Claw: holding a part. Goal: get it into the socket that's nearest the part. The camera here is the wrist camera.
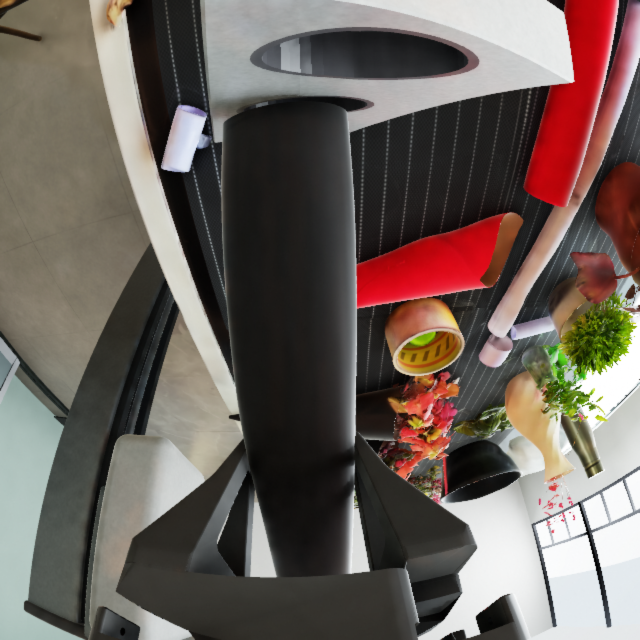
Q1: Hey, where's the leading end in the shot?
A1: (285, 117)
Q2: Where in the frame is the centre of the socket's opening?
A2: (304, 106)
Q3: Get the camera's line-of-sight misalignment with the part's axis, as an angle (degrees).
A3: 66.9
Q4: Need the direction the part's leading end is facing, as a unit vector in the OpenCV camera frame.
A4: [-0.04, -0.98, -0.22]
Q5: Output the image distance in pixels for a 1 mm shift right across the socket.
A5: 2.7
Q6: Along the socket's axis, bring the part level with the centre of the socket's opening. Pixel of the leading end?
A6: (284, 105)
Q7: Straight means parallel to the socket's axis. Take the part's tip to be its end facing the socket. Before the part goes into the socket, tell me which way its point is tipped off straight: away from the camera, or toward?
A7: Away
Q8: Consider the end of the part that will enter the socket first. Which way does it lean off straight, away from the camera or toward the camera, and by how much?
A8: Away from the camera, 11.8°
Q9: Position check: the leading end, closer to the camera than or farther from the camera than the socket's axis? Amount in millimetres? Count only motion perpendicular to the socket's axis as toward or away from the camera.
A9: 4.7 mm closer
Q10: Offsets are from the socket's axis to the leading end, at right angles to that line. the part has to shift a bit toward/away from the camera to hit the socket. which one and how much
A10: away, 4.7 mm
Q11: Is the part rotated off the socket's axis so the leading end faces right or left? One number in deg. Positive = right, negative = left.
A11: 0.8
